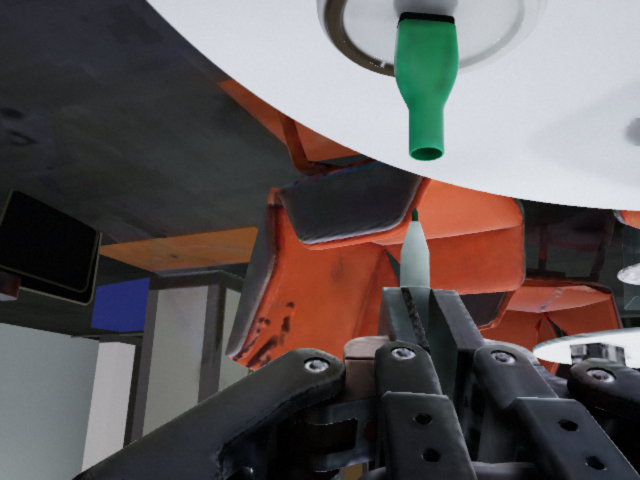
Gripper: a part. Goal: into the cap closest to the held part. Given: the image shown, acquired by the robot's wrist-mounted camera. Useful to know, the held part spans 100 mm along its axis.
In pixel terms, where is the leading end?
(415, 205)
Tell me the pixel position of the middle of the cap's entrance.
(426, 154)
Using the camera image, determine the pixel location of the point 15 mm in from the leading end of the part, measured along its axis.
(414, 255)
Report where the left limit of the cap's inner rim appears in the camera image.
(411, 154)
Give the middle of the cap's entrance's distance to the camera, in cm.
18.9 cm
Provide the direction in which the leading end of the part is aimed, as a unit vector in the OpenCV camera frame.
[0.04, -0.98, 0.21]
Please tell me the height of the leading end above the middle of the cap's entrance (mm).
16.8
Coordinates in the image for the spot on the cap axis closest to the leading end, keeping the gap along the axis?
(427, 205)
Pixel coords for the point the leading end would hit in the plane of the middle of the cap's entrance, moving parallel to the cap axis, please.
(414, 154)
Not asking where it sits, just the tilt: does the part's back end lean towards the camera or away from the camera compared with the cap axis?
Away
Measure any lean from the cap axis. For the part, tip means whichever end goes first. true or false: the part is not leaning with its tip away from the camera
true
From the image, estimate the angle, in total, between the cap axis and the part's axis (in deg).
5
